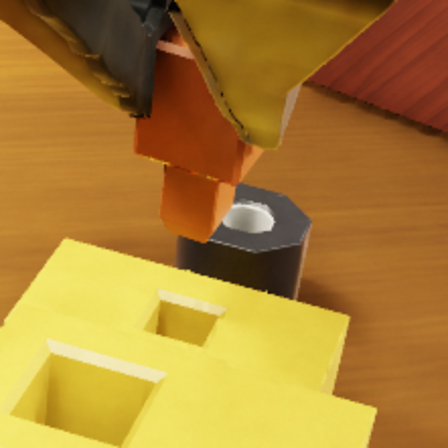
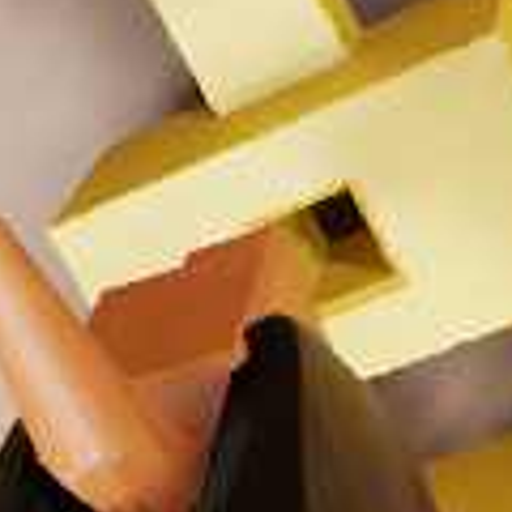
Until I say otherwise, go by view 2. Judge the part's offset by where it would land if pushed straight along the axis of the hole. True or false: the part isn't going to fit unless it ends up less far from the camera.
False

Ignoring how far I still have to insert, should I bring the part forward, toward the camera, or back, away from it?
I should bring it back.

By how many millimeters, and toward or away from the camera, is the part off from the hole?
2.6 mm toward the camera.

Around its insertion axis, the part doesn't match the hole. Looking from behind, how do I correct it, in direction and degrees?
Counter-clockwise by 5°

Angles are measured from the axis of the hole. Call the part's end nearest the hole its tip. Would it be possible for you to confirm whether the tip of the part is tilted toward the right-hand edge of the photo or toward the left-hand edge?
It is tilted toward the left-hand edge.

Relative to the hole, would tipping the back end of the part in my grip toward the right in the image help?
No

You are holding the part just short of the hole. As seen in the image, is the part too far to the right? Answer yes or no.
No

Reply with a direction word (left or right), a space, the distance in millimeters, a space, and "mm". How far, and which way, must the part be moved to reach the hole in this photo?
right 4.9 mm

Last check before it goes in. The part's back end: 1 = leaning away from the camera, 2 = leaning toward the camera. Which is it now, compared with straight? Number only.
1

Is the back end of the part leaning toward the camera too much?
No

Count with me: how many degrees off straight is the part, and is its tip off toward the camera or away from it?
2 degrees, toward the camera.
